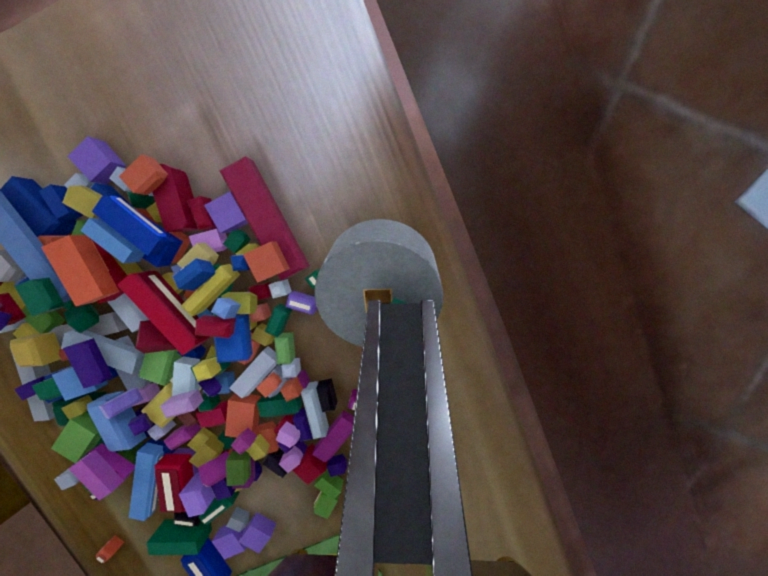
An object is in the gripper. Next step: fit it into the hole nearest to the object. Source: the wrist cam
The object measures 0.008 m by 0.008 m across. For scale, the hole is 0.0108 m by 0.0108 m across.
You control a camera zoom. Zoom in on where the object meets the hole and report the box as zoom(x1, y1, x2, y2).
zoom(320, 250, 440, 370)
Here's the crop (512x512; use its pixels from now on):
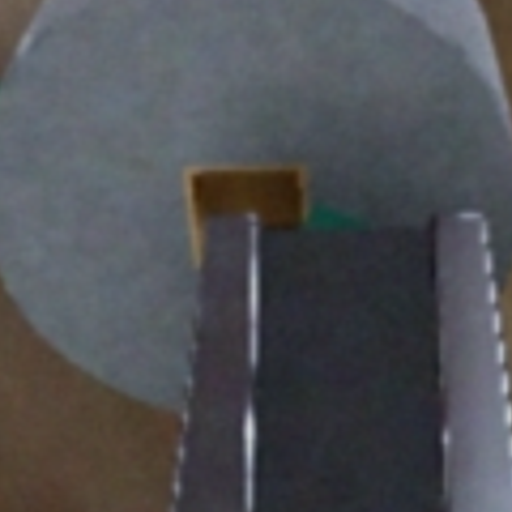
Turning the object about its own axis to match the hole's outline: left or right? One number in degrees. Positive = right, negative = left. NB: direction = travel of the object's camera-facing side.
-28
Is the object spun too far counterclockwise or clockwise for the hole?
Clockwise
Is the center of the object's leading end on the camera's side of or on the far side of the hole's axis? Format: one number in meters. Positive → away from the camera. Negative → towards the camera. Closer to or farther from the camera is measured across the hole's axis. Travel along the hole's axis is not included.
+0.002
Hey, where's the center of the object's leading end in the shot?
[333, 247]
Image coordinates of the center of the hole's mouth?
[248, 217]
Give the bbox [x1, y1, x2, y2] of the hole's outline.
[189, 169, 305, 264]
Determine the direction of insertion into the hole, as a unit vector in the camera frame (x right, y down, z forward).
[0.04, -0.50, 0.87]
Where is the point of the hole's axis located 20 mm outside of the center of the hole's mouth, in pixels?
[235, 342]
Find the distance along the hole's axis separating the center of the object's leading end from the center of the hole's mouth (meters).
0.002
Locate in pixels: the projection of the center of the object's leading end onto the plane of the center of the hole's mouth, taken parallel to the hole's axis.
[333, 235]
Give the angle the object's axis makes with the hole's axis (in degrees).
1
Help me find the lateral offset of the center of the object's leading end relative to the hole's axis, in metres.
0.009
